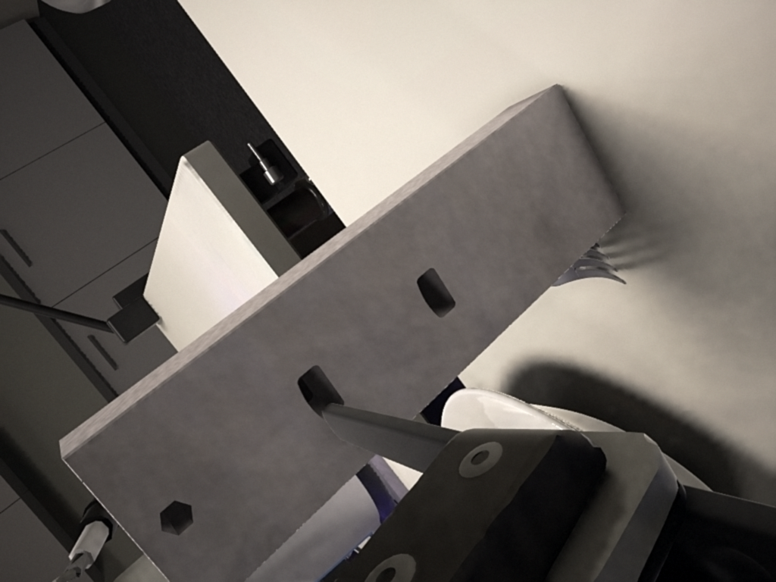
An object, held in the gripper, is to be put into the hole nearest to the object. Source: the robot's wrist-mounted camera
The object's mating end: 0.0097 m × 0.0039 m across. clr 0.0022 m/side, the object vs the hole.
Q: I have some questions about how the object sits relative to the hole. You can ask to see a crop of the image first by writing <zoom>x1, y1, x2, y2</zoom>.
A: <zoom>240, 300, 470, 530</zoom>
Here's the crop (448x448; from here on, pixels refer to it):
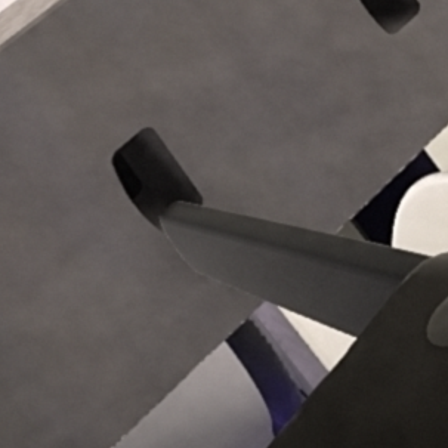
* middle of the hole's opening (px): [155, 182]
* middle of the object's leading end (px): [182, 235]
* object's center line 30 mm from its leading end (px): [301, 275]
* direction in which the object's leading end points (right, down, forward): [-0.45, 0.05, 0.89]
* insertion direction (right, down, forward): [-0.47, 0.05, 0.88]
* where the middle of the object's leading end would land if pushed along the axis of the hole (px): [110, 213]

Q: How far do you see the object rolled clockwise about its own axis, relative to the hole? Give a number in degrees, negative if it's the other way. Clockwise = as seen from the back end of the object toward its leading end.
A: 1

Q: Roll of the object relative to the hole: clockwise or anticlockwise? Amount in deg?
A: clockwise, 1°

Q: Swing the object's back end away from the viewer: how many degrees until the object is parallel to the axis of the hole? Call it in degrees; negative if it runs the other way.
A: 1

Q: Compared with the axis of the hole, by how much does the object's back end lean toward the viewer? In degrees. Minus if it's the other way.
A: 1

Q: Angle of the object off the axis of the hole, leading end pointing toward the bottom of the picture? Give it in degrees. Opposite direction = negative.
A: 0

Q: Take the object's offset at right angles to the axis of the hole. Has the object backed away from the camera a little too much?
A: No
